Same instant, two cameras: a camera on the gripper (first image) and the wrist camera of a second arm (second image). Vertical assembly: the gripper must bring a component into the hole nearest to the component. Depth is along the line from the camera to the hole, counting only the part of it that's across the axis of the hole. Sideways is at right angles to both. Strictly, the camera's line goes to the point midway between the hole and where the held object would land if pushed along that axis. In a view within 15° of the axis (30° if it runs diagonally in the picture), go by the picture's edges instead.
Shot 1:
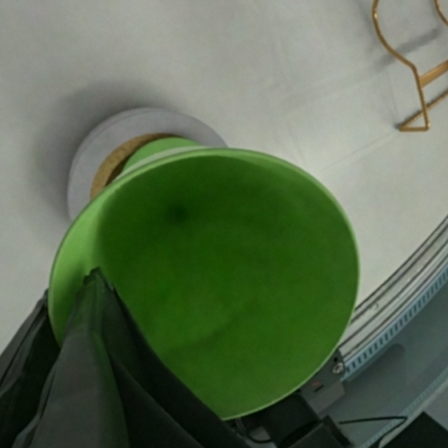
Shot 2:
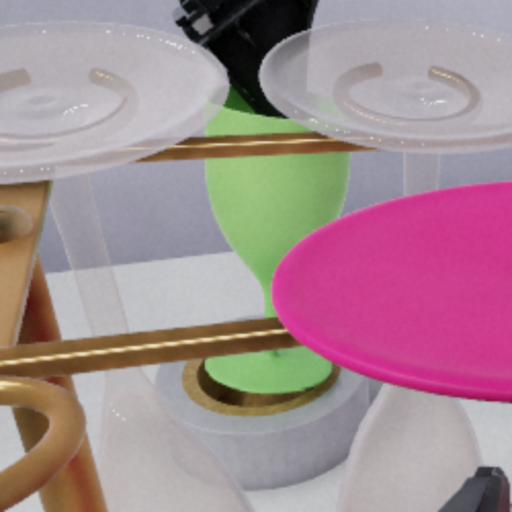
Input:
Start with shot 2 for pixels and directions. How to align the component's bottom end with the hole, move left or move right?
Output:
Left
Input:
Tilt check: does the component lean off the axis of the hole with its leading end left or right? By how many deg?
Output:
Left, 9 deg
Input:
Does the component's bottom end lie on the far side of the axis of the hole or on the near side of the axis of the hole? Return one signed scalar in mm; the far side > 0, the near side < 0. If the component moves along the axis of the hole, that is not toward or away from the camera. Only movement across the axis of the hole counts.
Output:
-11.0
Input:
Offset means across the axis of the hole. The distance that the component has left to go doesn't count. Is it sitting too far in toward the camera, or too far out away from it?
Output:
Too far in toward the camera
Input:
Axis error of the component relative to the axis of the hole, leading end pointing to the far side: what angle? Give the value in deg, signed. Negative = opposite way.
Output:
-8
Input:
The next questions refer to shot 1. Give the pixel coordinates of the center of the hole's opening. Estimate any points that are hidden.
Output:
(158, 200)
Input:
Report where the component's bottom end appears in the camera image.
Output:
(172, 192)
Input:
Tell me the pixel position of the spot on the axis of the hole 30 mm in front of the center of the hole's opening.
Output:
(168, 213)
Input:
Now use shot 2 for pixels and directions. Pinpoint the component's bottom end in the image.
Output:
(270, 365)
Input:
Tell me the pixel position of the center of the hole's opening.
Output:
(263, 367)
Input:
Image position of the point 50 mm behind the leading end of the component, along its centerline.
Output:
(273, 292)
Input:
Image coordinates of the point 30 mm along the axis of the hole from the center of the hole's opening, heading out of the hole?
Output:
(258, 329)
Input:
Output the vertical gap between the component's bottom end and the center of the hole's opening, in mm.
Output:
9.1 mm
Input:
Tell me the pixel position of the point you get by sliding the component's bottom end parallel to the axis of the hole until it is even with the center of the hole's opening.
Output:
(271, 376)
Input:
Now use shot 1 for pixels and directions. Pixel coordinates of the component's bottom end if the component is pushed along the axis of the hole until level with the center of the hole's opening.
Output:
(169, 189)
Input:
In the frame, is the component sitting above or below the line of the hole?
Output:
Above
